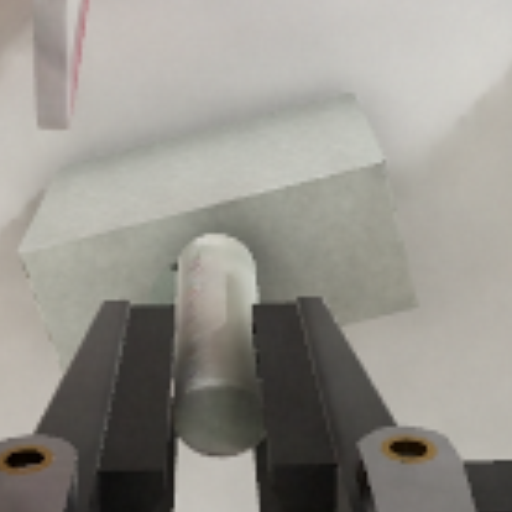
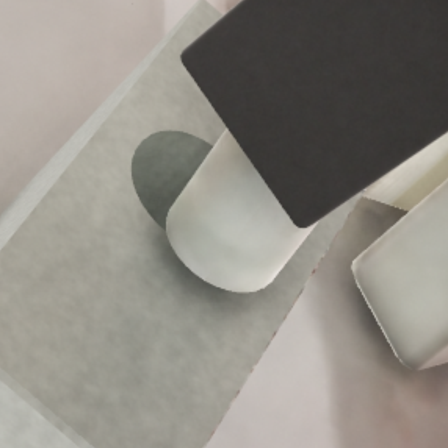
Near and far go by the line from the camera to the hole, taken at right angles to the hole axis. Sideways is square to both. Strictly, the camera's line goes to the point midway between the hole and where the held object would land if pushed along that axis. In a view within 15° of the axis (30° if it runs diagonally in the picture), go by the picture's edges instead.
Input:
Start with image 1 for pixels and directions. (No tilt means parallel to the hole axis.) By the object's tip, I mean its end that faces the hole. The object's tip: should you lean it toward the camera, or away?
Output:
away

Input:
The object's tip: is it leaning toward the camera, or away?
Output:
toward

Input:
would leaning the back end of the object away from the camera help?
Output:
no

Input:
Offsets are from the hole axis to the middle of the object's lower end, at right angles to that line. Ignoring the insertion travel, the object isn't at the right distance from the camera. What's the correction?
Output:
Move it farther from the camera.

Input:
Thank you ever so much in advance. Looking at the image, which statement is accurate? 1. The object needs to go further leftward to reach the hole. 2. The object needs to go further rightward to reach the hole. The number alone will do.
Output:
1

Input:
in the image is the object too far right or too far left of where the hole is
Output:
too far right

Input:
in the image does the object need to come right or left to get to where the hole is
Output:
left
